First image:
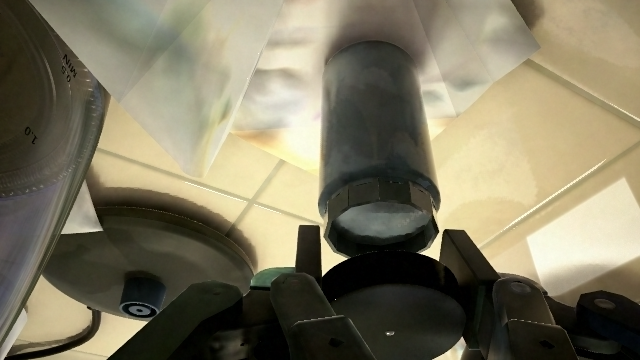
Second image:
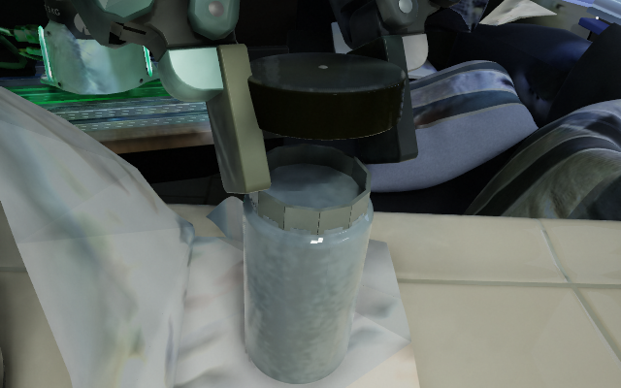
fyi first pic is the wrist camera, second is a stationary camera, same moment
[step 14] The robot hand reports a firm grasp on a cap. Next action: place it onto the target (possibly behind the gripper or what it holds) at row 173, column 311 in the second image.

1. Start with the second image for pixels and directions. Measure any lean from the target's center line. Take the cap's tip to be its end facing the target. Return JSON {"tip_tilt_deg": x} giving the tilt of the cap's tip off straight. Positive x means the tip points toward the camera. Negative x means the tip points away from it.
{"tip_tilt_deg": 7}
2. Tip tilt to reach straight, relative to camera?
7° away from the camera.
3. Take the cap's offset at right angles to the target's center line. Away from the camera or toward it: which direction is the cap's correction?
Away from the camera.
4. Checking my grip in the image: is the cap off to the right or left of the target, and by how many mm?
Right, 1.3 mm
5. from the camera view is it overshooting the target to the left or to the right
to the right
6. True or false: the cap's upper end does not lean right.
true
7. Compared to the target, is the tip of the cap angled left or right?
Right.
